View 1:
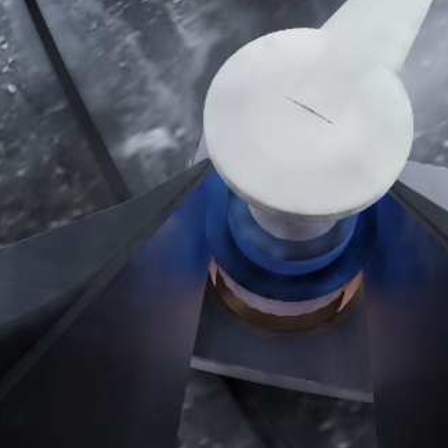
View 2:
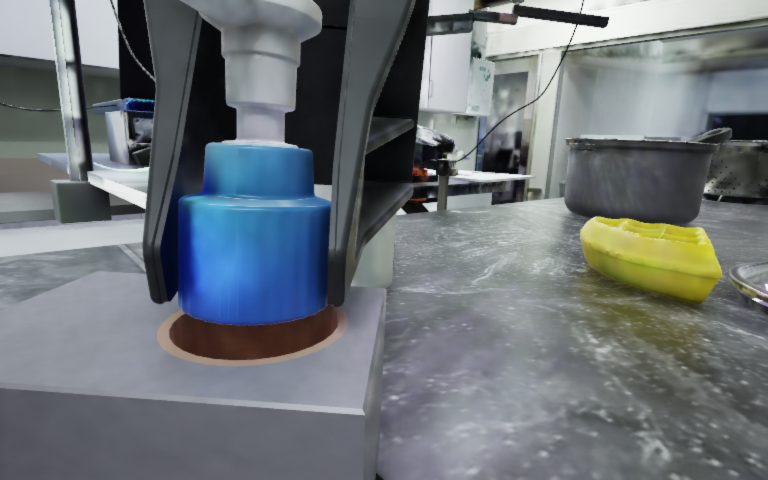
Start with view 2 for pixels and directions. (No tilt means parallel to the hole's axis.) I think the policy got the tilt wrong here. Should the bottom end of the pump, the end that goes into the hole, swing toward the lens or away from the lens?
away
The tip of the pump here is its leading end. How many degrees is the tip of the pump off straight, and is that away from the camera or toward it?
2.6°, toward the camera
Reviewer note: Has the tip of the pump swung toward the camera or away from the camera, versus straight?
The tip has swung 2.6° toward the camera.
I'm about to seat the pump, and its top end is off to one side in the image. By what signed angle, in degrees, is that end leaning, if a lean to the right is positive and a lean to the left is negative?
1.6°
